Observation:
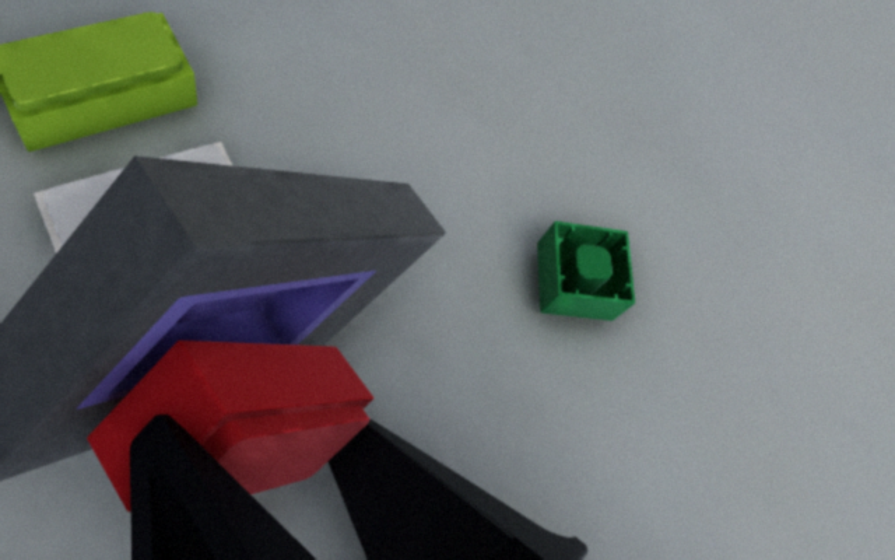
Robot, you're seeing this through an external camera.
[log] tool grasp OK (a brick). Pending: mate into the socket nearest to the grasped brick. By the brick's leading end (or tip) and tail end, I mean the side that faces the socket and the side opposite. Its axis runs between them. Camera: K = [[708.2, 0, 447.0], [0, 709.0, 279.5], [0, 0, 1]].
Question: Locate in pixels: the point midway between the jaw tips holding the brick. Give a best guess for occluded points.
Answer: (251, 416)
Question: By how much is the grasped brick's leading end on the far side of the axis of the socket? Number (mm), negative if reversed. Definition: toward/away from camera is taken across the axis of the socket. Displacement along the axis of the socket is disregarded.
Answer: +6
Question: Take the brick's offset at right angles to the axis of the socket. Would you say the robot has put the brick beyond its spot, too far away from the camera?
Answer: Yes
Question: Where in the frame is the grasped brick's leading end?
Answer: (229, 385)
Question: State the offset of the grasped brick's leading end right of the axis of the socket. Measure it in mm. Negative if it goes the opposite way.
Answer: -12
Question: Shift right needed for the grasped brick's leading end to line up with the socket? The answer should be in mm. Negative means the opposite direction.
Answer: +12
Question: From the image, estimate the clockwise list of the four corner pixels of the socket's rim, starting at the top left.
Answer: (194, 303), (359, 278), (287, 345), (107, 394)
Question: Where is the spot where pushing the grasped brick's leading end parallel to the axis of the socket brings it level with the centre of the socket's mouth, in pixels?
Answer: (212, 360)
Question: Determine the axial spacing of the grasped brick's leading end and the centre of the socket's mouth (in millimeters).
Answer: 8 mm
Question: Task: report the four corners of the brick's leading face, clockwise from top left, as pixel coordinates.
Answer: (178, 339), (336, 346), (264, 417), (84, 438)
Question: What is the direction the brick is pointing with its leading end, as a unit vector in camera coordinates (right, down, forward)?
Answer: [-0.61, -0.72, 0.32]
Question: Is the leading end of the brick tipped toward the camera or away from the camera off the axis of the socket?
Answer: Away
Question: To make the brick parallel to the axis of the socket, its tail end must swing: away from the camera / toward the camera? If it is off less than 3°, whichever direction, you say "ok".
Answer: Away
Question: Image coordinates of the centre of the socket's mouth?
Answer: (250, 328)
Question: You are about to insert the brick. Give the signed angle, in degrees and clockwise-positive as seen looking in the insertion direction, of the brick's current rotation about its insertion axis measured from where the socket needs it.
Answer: +8°
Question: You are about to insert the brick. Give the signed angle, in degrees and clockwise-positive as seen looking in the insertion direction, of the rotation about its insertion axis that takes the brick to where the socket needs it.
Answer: -8°
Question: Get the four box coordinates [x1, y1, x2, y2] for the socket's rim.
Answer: [107, 278, 359, 394]
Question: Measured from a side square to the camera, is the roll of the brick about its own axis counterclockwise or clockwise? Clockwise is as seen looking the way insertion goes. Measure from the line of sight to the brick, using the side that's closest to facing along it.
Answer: Counterclockwise
